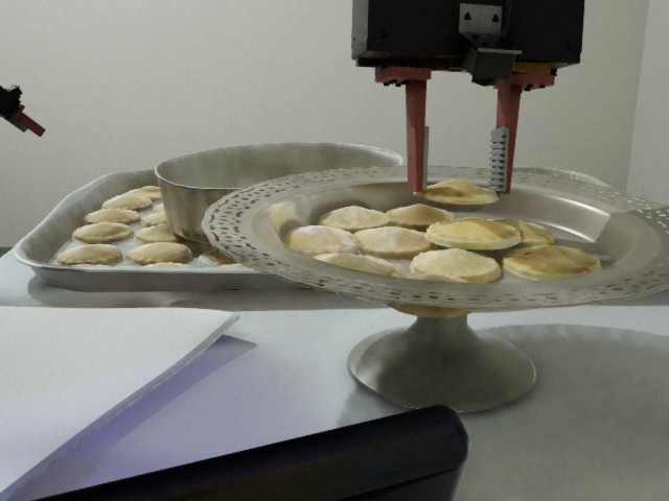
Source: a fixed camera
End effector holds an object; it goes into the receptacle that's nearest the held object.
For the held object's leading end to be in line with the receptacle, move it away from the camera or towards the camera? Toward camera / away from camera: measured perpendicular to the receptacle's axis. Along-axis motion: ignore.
towards

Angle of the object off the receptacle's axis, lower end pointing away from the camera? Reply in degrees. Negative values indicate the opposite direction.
-4

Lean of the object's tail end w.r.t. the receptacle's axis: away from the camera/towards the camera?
away

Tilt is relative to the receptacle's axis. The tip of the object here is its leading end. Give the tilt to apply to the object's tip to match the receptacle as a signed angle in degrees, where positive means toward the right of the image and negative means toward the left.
+2°
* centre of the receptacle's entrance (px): (449, 221)
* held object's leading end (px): (457, 196)
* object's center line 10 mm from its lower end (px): (458, 181)
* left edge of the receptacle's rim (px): (276, 214)
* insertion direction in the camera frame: [0.00, 0.95, 0.31]
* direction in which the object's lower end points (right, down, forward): [-0.05, 0.97, 0.25]
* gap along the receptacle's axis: 4 mm
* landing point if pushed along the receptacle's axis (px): (456, 203)
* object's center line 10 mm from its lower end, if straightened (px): (457, 182)
